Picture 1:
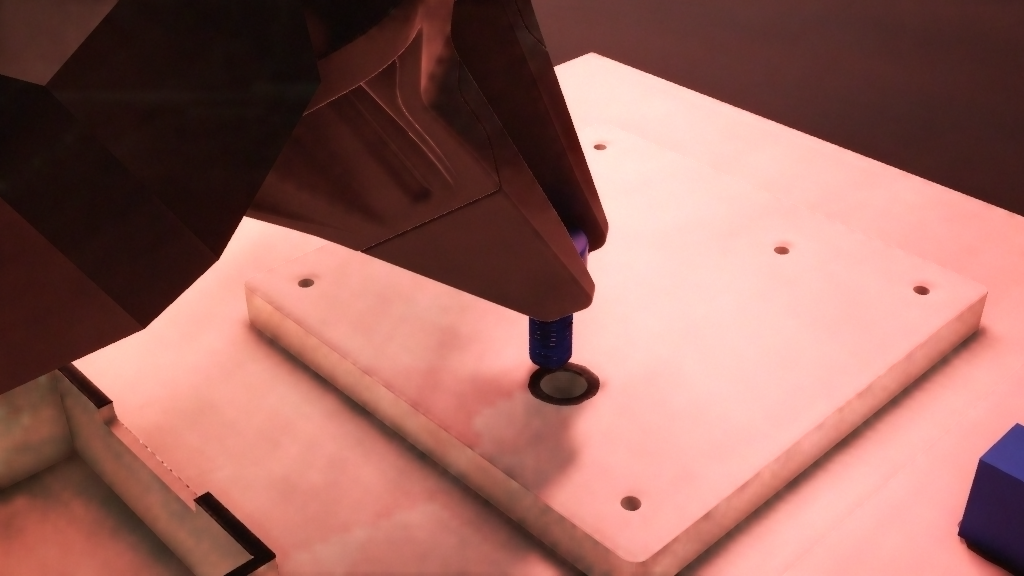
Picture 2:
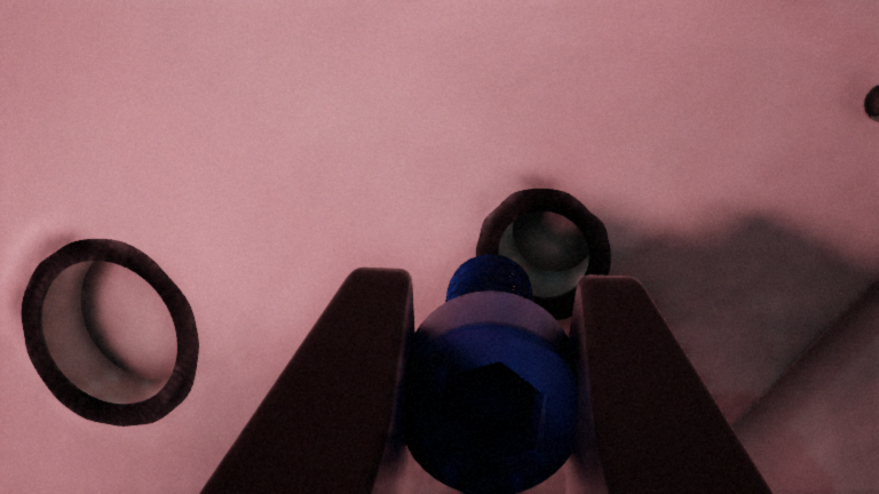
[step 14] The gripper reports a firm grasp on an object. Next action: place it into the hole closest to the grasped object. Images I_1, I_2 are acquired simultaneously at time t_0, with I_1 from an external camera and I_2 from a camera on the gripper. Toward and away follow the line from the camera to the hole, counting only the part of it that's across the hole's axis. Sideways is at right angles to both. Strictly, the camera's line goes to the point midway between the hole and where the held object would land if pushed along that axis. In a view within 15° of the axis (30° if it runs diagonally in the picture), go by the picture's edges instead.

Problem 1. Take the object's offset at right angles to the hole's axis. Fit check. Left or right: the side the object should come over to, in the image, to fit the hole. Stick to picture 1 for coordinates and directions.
Right

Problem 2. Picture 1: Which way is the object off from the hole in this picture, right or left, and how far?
Left, 3 mm

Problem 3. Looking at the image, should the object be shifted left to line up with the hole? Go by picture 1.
No

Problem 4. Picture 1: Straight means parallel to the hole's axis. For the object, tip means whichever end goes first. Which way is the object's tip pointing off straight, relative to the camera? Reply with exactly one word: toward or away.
away

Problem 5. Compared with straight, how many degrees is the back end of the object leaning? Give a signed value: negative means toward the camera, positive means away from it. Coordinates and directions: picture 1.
-10°

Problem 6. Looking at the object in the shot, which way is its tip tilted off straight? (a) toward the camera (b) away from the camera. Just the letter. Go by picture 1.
b

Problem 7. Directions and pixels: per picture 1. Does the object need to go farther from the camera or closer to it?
Closer to the camera, by 5 mm.
